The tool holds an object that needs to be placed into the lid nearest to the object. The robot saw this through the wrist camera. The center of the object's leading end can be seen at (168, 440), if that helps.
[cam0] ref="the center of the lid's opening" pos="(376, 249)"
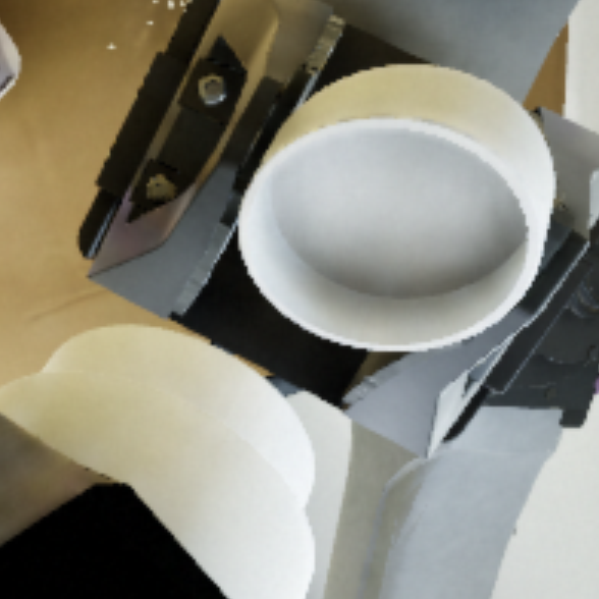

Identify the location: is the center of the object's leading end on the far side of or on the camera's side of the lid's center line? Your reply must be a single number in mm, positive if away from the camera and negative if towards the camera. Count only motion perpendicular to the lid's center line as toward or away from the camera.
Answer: 1

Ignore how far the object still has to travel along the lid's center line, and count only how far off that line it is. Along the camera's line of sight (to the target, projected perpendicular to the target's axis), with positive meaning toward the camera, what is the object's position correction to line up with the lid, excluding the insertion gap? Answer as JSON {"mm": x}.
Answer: {"mm": 1}

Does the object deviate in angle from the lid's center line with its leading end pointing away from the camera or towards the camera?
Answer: away

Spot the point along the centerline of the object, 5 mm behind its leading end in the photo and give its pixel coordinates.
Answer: (149, 475)

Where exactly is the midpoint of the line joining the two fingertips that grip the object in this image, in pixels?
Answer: (56, 596)

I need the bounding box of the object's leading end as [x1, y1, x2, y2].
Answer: [41, 325, 313, 534]

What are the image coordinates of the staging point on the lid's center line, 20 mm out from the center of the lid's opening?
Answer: (330, 368)

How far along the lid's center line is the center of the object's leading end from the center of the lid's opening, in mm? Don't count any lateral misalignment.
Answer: 35 mm

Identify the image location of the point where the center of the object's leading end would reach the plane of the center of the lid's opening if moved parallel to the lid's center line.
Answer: (275, 224)
